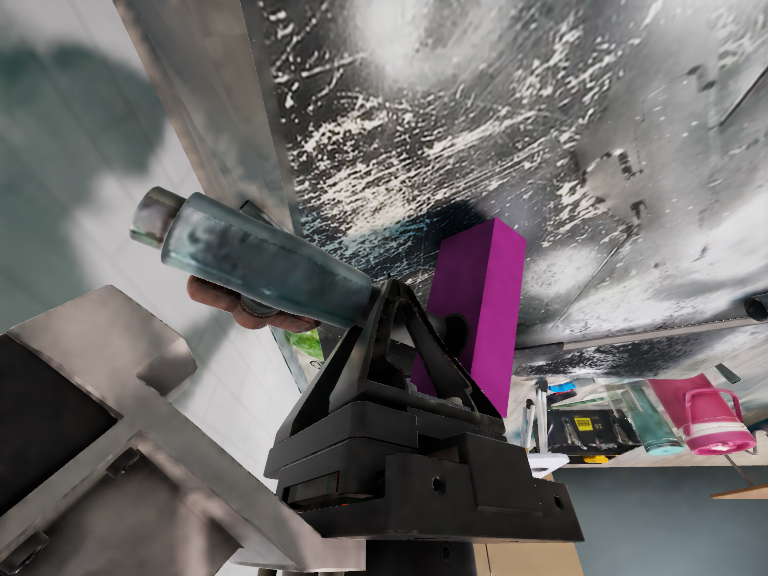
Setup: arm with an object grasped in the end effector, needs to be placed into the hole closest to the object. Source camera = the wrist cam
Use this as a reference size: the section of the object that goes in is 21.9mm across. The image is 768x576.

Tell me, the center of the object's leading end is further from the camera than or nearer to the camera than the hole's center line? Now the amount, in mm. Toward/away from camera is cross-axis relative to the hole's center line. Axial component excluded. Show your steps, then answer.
Leading end at (433, 334), hole at (449, 337)
Gap along the axis ≈ 4.7 mm
Pushed straight in, it lands at (439, 336)
Its miss has a component of 9.7 px further from the camera
Scale that way ≈ 1.16 px/mm
Offset = 9.7 / 1.16 = 8.4 mm
So: Further, 8.4 mm

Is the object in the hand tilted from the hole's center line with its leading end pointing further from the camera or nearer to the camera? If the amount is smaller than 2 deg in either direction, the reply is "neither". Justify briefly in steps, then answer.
Leading end at (433, 334)
50 mm back along its center line: (358, 302)
If it were straight, that would be at (359, 301)
The difference has a component of 0.2 px further from the camera
At about 0.76 px/mm, that's 0.2 / 0.76 = 0.3 mm
Its back end leans asin(0.3 / 50) = 0° that way
So: neither

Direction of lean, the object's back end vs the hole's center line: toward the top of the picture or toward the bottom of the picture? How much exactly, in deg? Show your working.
Leading end at (433, 334)
50 mm back along its center line: (358, 302)
If it were straight, that would be at (359, 301)
The difference has a component of 1.3 px toward the bottom of the picture
At about 1.99 px/mm, that's 1.3 / 1.99 = 0.7 mm
Its back end leans asin(0.7 / 50) = 1° that way, so its leading end points toward the top of the picture
So: Down, 1 deg
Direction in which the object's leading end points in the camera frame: [0.82, 0.38, 0.43]
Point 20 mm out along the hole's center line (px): (422, 325)
